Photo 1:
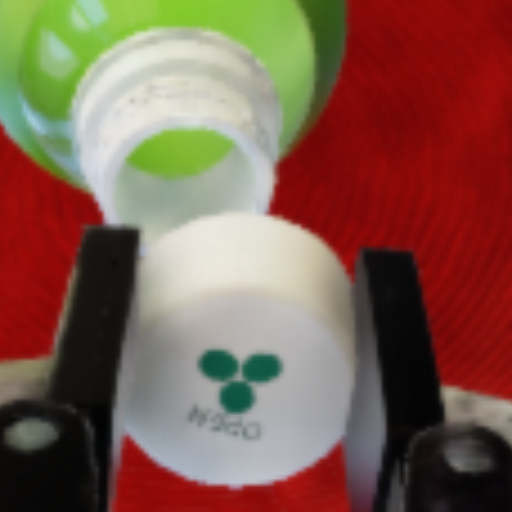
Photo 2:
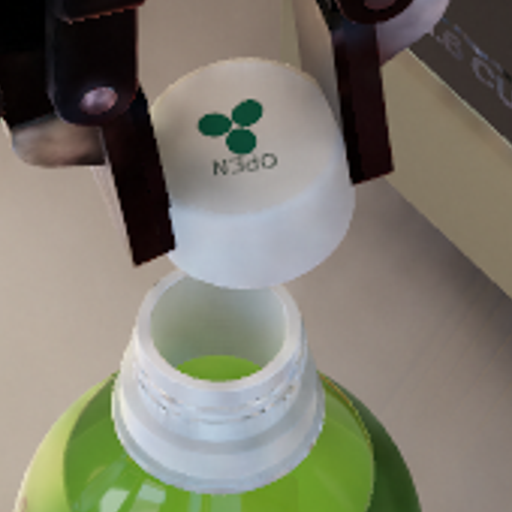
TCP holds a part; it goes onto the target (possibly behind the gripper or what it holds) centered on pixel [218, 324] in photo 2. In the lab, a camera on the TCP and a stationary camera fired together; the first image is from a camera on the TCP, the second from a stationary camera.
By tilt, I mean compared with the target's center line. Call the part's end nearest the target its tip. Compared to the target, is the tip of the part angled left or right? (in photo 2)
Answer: Right.

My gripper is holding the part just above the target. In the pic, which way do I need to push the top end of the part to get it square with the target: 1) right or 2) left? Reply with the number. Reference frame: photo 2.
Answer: 1

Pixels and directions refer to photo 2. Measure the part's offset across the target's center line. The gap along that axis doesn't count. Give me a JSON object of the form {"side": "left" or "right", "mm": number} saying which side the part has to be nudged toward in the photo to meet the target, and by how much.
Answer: {"side": "left", "mm": 4.9}

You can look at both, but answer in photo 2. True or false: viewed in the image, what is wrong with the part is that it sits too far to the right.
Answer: True
